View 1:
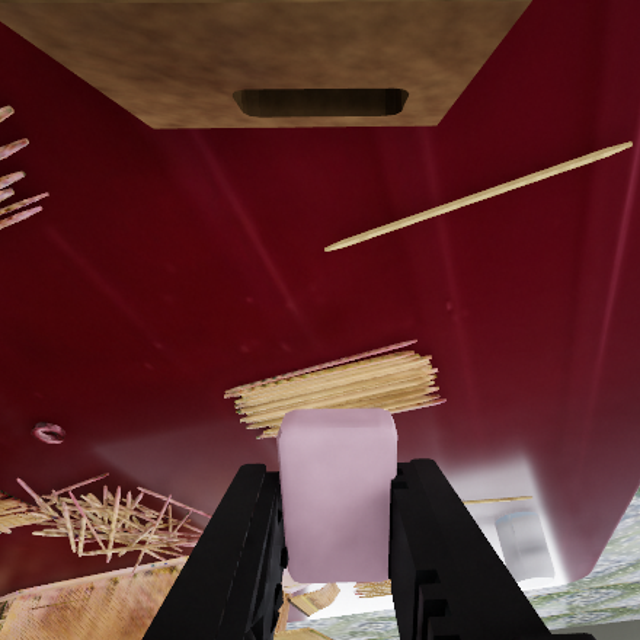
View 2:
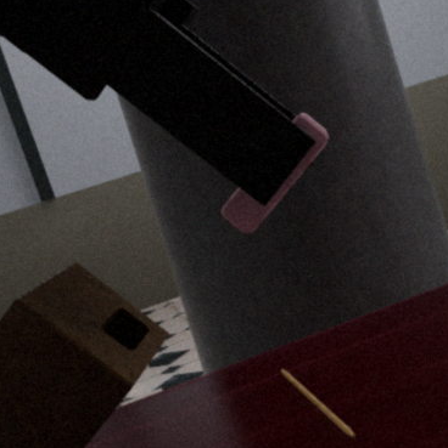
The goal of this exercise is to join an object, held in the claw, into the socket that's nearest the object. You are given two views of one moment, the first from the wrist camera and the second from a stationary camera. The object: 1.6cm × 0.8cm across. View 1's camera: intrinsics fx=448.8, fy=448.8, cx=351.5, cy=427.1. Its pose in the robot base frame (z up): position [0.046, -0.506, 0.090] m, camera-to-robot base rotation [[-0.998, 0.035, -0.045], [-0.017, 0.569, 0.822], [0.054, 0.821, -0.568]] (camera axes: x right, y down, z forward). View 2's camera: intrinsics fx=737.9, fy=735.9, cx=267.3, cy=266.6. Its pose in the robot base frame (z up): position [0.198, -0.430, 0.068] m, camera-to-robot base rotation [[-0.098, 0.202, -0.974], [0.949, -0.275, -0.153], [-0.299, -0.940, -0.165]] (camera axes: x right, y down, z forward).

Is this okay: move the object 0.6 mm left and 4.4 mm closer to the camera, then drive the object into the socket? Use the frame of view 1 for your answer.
Yes. It's already straight, so go ahead.

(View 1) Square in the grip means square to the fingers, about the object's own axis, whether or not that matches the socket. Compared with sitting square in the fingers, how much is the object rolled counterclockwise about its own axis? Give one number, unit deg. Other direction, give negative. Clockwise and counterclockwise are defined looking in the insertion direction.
2
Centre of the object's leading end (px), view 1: (337, 414)
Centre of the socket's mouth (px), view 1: (321, 104)
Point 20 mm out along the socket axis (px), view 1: (328, 310)
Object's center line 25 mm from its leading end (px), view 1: (341, 564)
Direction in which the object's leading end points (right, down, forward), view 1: [-0.01, -0.93, -0.38]
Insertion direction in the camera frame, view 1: [-0.02, -0.93, -0.36]
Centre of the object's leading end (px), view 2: (236, 219)
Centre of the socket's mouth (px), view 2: (126, 328)
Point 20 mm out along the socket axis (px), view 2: (179, 259)
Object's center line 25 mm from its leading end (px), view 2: (313, 126)
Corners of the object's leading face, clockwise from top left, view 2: (226, 202), (254, 225), (248, 239), (217, 213)
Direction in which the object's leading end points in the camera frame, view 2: [-0.63, 0.74, 0.22]
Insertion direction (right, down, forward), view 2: [-0.61, 0.76, 0.22]
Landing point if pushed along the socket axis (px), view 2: (142, 339)
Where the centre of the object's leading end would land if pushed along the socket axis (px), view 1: (328, 116)
